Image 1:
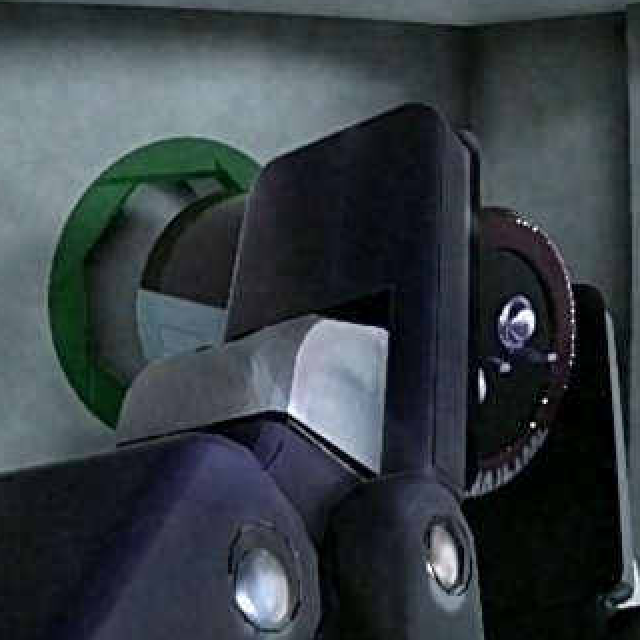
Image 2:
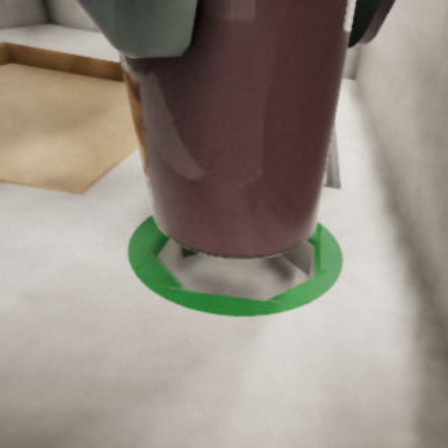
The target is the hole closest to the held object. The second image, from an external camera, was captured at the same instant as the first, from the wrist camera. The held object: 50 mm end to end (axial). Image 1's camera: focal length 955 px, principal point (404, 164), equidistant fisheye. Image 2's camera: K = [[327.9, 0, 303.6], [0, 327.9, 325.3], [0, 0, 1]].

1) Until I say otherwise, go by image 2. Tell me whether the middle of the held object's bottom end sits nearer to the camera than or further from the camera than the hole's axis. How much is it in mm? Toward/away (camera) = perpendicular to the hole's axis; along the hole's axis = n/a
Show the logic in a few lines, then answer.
Image 2: leading end at (238, 217), hole at (242, 243)
Image 1: leading end at (228, 300), hole at (189, 293)
Let g be the gap along the axis, d the offset away from image 2's camera, and s the offset to the right in image 2
s ≈ -0.7 mm
In image 2 it looks 4.9 mm out along the axis: 0.84 g + 0.54 d = 4.9
In image 1 it looks 5.4 mm out along the axis: 0.56 g - 0.73 d - 0.39 s = 5.4
Solving: g = 6.9 mm, d = -1.7 mm
So: Nearer, 1.7 mm
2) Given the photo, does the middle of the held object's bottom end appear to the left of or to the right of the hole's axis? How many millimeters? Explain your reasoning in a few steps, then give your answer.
Leading end at (238, 217), hole at (242, 243)
Gap along the axis ≈ 6.9 mm
Pushed straight in, it lands at (238, 248)
Its miss has a component of 3.4 px to the left
Scale that way ≈ 4.81 px/mm
Offset = 3.4 / 4.81 = 0.7 mm
So: Left, 0.7 mm
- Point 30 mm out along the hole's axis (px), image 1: (331, 322)
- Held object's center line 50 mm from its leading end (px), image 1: (525, 361)
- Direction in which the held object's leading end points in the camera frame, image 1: [-0.72, -0.02, 0.70]
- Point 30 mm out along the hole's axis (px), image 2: (243, 68)
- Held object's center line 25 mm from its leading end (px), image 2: (236, 53)
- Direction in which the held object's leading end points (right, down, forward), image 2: [-0.13, 0.69, 0.71]
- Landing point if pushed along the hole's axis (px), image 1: (200, 294)
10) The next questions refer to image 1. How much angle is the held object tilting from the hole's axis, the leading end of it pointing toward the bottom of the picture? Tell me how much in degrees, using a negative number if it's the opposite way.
0
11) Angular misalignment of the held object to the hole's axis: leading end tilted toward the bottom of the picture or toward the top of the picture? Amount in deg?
0°
